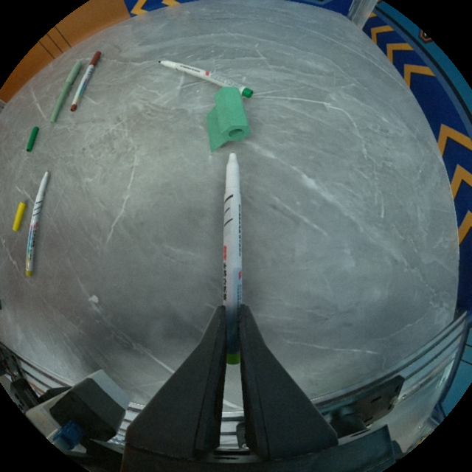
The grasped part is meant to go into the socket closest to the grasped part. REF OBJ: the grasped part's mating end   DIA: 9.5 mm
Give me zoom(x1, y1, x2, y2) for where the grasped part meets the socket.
zoom(190, 120, 290, 220)
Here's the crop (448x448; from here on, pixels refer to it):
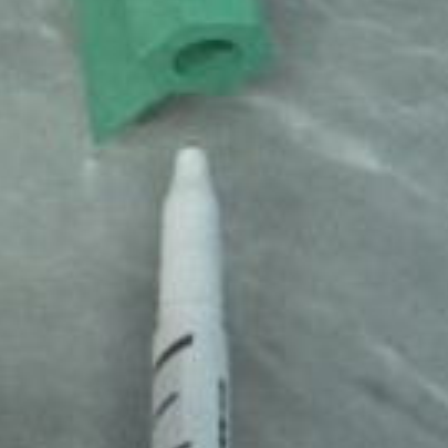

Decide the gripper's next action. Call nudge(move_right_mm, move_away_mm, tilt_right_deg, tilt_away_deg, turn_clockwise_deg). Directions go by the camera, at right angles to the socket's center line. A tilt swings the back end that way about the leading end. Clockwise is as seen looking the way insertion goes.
nudge(4.9, 1.4, 9, 8, 0)
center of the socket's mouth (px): (207, 59)
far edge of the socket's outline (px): (210, 77)
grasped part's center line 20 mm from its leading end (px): (190, 256)
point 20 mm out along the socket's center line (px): (229, 165)
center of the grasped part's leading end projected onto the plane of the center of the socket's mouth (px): (175, 60)
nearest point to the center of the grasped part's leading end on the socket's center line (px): (224, 141)
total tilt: 12°
